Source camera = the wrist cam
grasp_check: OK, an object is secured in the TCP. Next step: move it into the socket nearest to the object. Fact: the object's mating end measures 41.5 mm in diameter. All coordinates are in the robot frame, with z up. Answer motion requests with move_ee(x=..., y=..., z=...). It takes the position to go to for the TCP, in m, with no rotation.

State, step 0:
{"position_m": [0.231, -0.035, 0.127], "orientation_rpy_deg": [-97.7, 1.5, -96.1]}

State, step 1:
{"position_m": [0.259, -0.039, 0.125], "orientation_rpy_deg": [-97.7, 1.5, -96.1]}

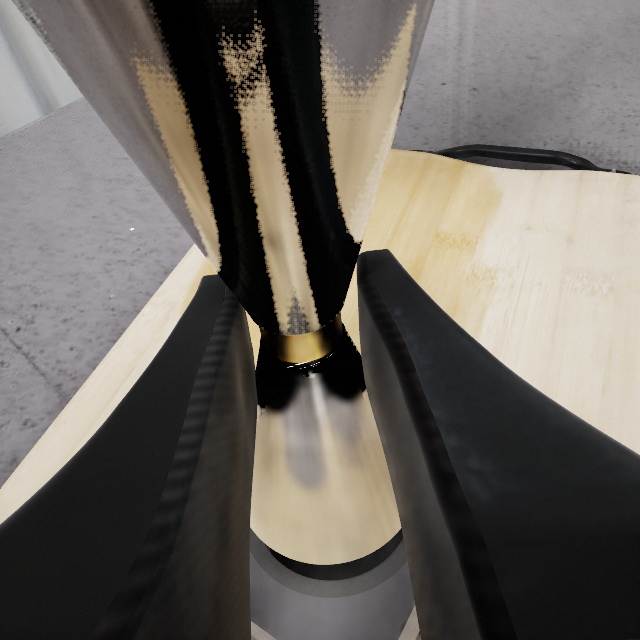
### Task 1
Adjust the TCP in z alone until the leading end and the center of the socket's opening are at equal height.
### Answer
move_ee(x=0.259, y=-0.039, z=0.099)
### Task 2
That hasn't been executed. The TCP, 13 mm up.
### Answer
move_ee(x=0.259, y=-0.039, z=0.138)
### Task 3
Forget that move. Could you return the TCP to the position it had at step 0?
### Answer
move_ee(x=0.231, y=-0.035, z=0.127)
